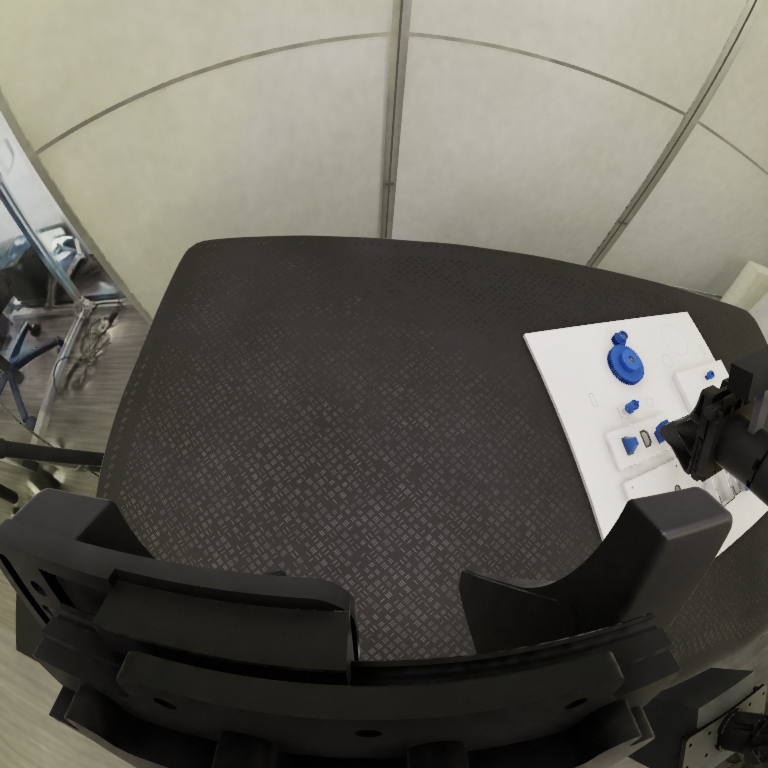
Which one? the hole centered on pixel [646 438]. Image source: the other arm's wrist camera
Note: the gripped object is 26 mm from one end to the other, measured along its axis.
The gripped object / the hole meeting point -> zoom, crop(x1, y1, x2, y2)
crop(600, 380, 700, 480)
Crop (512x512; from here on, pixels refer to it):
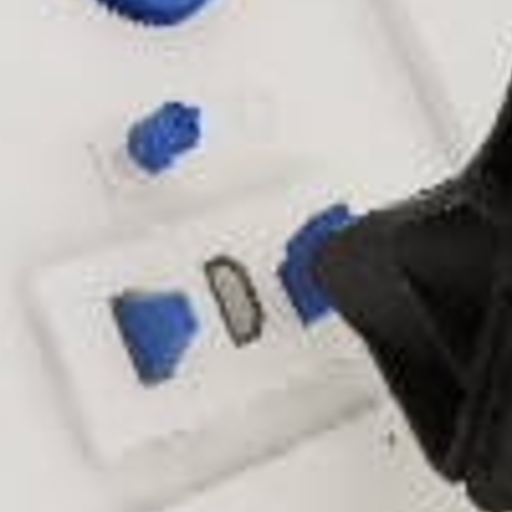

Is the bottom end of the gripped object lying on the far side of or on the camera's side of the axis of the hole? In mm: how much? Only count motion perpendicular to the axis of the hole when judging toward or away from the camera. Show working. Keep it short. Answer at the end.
Leading end at (299, 294), hole at (236, 298)
Gap along the axis ≈ 12.7 mm
Pushed straight in, it lands at (269, 312)
Its miss has a component of 23.4 px away from the camera
Scale that way ≈ 2.63 px/mm
Offset = 23.4 / 2.63 = 8.9 mm
So: 8.9 mm to the far side

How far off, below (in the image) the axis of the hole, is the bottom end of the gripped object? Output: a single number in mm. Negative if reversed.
7.6
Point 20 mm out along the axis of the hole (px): (283, 268)
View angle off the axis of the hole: 46°
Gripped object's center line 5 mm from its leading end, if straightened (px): (311, 286)
